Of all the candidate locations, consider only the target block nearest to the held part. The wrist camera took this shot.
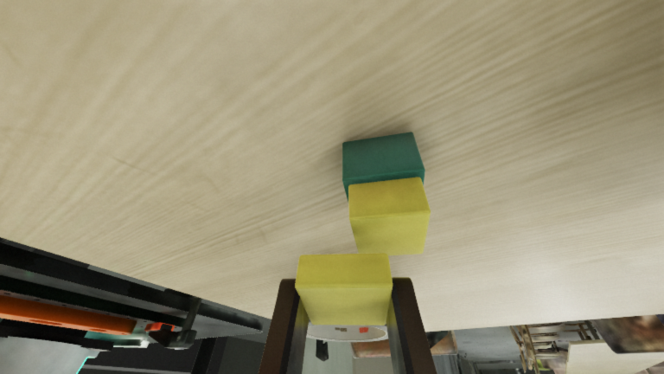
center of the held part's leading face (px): (345, 276)
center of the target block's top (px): (390, 238)
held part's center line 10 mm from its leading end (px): (346, 306)
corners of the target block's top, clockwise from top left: (348, 219), (432, 212), (424, 254), (359, 258)
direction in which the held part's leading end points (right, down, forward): [0.03, -0.68, 0.73]
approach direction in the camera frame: [0.03, -0.76, 0.65]
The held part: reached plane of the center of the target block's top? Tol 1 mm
no
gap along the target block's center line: 14.7 mm
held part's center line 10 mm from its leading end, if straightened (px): (346, 307)
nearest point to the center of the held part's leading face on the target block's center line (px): (395, 276)
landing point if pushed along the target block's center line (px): (345, 239)
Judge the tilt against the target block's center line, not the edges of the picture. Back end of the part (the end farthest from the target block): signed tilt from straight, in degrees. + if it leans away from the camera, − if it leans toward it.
-6°
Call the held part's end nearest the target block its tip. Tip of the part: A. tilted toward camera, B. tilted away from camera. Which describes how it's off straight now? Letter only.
B
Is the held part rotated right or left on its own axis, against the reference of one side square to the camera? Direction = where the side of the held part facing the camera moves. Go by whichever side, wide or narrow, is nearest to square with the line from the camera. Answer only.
left
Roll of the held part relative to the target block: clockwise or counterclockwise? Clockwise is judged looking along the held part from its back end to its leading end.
clockwise
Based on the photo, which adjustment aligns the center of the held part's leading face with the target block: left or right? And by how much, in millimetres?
17.5 mm right
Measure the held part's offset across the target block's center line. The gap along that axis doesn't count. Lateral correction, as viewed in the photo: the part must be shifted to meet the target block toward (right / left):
Right
